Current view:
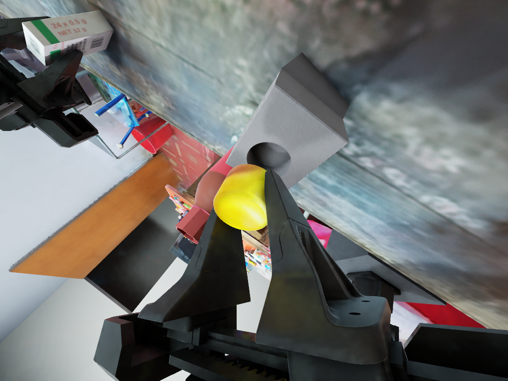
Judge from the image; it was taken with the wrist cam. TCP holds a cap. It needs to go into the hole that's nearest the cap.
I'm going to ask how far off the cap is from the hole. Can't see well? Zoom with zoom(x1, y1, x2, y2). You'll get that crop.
zoom(190, 110, 330, 250)
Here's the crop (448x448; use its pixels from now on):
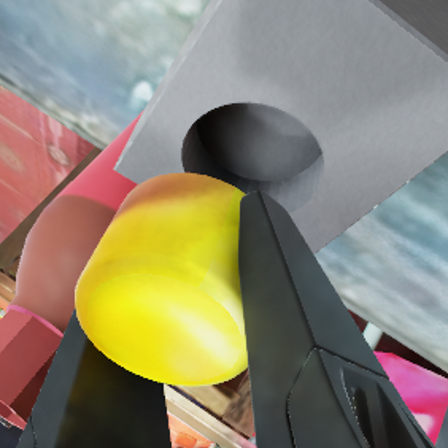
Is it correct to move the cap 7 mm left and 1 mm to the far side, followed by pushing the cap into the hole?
Not yet. That move goes the wrong way. Tilt the cap's back end 6 degrees to the far side, pivoting on its leading end. Shift the cap 7 mm right and 1 mm to the far side. Then push it straight in.
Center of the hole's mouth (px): x=251, y=166
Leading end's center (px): x=198, y=236
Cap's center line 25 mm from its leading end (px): x=165, y=326
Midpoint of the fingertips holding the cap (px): x=182, y=237
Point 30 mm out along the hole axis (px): x=227, y=255
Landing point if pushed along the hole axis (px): x=224, y=155
